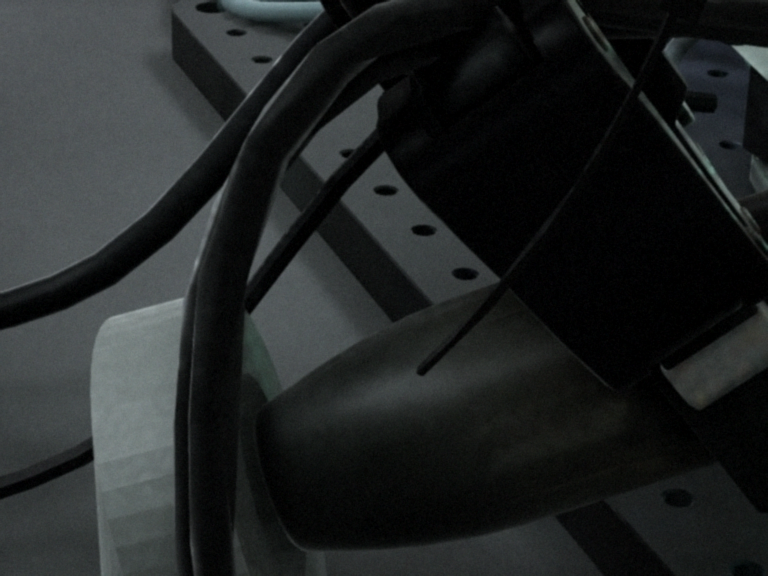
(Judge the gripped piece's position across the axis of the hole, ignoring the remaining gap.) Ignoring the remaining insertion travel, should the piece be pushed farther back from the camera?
Yes.
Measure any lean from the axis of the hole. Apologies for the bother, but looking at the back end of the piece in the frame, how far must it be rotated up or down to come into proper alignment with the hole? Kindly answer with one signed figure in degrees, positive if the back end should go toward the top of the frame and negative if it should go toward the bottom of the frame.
-4.0°
